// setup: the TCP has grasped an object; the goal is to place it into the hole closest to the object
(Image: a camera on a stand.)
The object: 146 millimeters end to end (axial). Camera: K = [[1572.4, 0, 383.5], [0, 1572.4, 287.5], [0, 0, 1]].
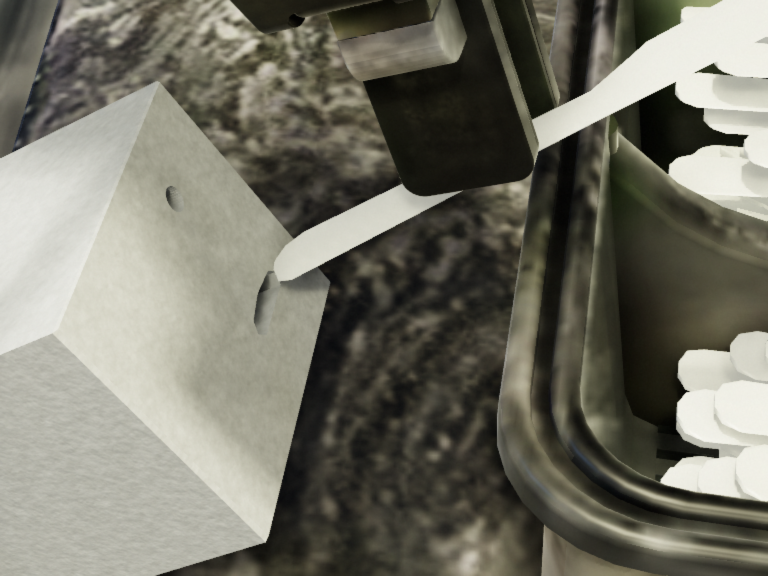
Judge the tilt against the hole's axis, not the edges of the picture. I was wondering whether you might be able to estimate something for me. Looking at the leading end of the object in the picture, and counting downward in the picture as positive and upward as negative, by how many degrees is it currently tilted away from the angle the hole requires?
+5°

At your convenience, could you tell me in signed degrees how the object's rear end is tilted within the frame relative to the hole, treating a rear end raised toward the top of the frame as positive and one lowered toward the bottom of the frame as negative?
+5°

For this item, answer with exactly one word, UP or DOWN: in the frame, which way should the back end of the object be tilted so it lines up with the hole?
DOWN

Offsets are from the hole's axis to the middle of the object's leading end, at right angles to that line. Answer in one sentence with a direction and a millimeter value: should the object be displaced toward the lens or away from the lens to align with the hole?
It should be displaced 7 mm toward the lens.

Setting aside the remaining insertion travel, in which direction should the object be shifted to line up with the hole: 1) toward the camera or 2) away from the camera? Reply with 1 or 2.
1

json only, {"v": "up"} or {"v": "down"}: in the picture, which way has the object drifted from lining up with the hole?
{"v": "up"}
